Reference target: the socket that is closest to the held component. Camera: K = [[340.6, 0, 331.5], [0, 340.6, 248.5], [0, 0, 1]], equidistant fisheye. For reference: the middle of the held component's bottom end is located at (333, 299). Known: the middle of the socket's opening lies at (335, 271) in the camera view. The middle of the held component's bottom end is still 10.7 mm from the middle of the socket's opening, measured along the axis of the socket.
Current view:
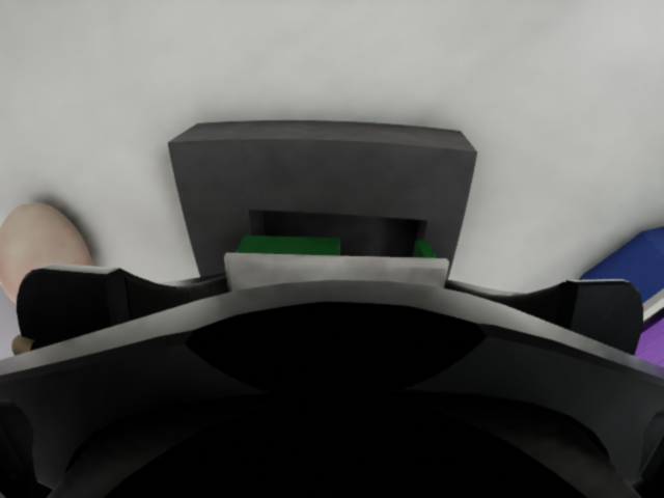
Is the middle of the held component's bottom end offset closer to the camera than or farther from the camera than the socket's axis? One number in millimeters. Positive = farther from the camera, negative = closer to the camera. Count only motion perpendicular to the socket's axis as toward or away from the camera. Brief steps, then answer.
Leading end at (333, 299), socket at (335, 271)
Gap along the axis ≈ 10.7 mm
Pushed straight in, it lands at (337, 279)
Its miss has a component of 7.8 px farther from the camera
Scale that way ≈ 2.1 px/mm
Offset = 7.8 / 2.1 = 3.7 mm
Answer: +3.7
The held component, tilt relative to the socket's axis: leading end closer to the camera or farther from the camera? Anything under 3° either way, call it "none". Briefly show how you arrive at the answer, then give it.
If it were straight, the held component would be seen about 45° from end-on
It's seen about 34° from end-on
Its tail end leans 45 - 34 = 11° closer to the camera, so its leading end points farther from the camera
Answer: farther
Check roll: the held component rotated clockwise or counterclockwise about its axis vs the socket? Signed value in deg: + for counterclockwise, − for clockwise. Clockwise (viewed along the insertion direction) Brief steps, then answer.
Across its leading end, its midline runs from (250, 296) to (416, 300)
Matched to the socket, that would run from (250, 297) to (416, 299)
So it's rolled about 1° clockwise
Answer: -1
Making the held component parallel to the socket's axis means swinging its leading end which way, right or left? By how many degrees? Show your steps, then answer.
Leading end at (333, 299)
10 mm back along its center line: (334, 317)
If it were straight, that would be at (330, 321)
The difference has a component of 2.8 px right
At about 3.14 px/mm, that's 2.8 / 3.14 = 0.9 mm
Its tail end leans asin(0.9 / 10) = 5° that way, so its leading end points left
Answer: 5° right
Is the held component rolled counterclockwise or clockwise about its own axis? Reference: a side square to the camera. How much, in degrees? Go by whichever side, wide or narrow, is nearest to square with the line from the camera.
2° clockwise
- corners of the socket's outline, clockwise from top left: (248, 209), (427, 220), (407, 321), (264, 309)
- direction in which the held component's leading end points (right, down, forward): [0.00, -0.43, 0.90]
